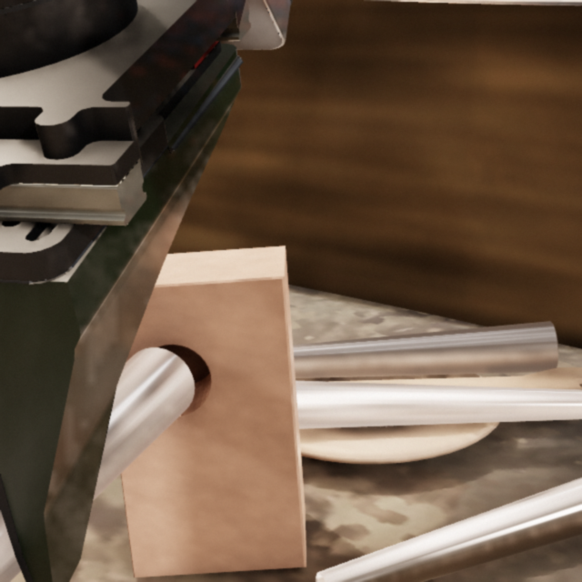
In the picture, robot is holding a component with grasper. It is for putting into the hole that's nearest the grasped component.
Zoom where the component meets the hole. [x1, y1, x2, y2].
[70, 290, 230, 450]
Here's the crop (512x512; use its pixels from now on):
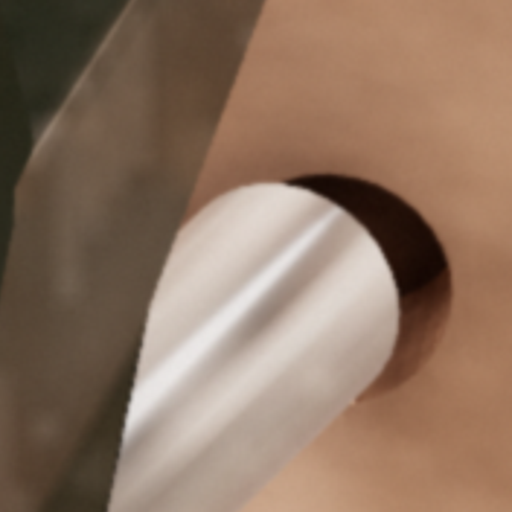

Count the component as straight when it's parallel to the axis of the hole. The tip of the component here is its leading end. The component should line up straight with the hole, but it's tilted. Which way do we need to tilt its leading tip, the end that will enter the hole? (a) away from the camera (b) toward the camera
a

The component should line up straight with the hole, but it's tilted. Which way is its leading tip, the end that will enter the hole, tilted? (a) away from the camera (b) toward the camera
b

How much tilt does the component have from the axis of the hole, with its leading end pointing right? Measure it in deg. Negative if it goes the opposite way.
+14

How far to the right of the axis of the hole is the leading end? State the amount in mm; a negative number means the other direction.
-3.3

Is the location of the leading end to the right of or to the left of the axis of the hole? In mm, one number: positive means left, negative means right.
+3.3

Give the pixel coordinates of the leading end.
[287, 295]

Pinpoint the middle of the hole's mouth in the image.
[329, 290]

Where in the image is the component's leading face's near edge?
[318, 191]

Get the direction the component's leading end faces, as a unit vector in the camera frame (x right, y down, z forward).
[0.27, -0.30, 0.92]

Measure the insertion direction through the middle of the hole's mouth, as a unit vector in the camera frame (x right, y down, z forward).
[0.00, -0.27, 0.96]

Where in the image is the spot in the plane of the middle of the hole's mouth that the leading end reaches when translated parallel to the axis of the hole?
[294, 274]

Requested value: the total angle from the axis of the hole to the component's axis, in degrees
16 degrees
